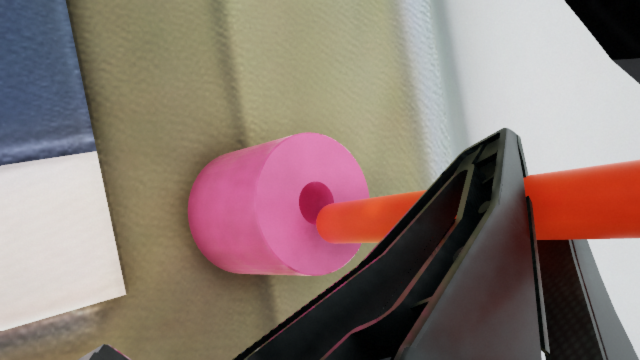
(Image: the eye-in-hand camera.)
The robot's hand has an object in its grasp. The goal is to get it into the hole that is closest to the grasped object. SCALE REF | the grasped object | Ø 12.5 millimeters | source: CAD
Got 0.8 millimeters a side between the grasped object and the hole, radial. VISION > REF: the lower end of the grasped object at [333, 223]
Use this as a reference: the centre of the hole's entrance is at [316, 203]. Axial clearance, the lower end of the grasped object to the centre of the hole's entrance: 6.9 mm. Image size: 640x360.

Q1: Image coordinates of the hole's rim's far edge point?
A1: [333, 201]
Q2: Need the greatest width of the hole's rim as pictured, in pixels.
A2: 44
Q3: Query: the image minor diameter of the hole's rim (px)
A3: 35
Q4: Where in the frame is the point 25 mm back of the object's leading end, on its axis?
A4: [369, 220]
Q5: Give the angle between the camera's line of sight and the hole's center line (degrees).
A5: 36.7
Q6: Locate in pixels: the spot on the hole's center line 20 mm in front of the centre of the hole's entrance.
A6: [356, 198]
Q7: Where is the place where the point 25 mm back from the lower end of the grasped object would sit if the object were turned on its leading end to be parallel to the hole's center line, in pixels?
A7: [387, 219]
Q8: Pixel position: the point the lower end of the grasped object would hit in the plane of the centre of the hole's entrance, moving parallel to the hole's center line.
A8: [320, 224]
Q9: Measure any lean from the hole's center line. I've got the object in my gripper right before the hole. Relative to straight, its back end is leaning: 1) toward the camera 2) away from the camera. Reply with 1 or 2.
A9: 1
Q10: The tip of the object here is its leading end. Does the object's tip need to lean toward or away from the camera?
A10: It needs to lean toward the camera.
